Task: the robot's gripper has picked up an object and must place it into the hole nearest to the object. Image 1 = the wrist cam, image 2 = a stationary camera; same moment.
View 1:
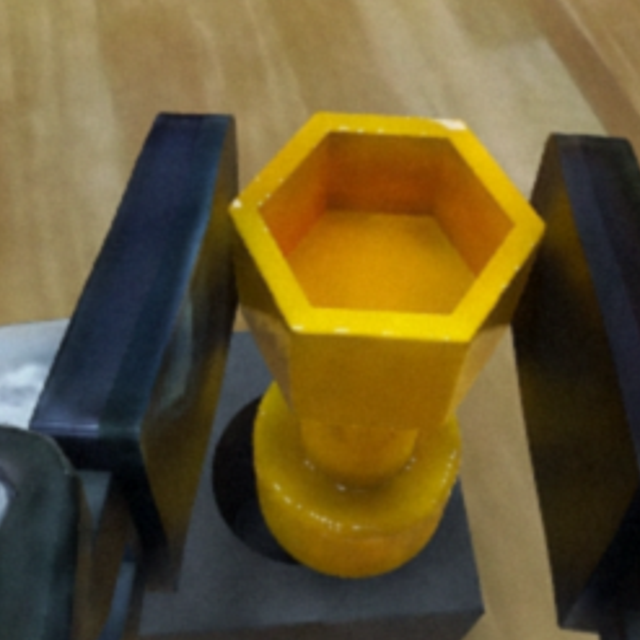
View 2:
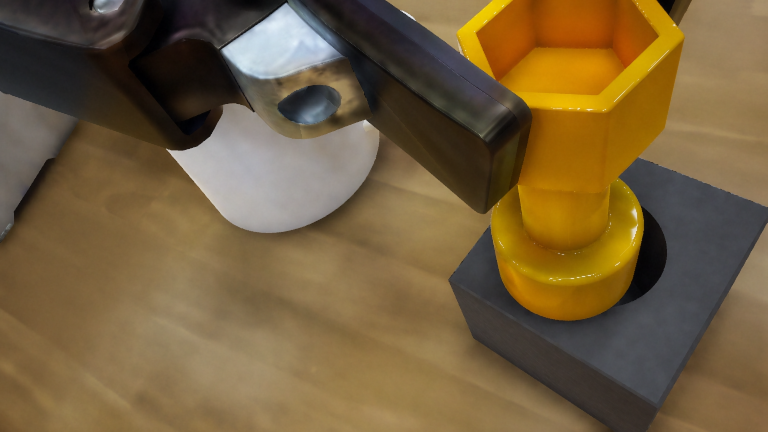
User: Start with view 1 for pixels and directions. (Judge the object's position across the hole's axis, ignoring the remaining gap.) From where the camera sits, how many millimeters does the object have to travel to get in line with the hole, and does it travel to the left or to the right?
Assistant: 7.2 mm, to the left

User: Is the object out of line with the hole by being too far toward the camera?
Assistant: Yes

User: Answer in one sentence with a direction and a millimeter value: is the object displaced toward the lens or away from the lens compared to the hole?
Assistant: It is displaced 2.1 mm toward the lens.

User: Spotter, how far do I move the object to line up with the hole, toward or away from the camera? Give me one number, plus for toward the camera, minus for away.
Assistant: -2.1 mm
